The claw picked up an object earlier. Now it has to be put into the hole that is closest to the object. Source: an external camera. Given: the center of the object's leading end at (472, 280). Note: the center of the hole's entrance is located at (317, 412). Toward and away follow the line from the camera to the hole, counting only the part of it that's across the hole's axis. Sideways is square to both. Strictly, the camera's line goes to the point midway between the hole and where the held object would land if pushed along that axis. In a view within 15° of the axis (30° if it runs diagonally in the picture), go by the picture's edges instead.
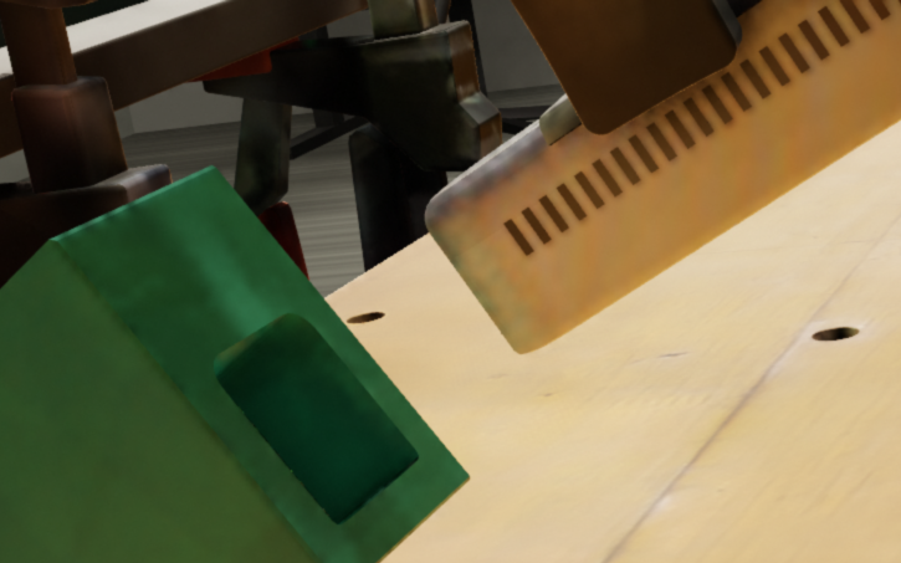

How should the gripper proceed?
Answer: Swing the object's back end 6 degrees toward the top of the picture and 4 degrees nearer to the camera, pivoting on its leading end. Twist it 5 degrees clockwise, as seen from its back end. Then guide it straight in.
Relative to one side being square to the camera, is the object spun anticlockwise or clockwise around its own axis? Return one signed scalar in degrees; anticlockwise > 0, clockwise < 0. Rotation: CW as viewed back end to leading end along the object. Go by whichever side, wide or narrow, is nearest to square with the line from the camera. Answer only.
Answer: 5
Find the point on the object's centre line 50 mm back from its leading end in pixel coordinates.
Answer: (776, 77)
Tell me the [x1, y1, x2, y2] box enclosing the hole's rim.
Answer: [202, 305, 422, 528]
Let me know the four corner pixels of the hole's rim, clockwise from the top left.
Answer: (202, 364), (297, 305), (422, 457), (338, 528)
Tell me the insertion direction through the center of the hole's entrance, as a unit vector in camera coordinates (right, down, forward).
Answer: [-0.68, 0.55, 0.48]
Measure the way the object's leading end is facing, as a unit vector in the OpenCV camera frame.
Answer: [-0.77, 0.49, 0.41]
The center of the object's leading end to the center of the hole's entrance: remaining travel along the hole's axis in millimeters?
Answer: 32.4 mm
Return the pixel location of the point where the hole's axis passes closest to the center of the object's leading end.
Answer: (470, 281)
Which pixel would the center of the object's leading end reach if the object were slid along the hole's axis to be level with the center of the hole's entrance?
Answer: (318, 411)
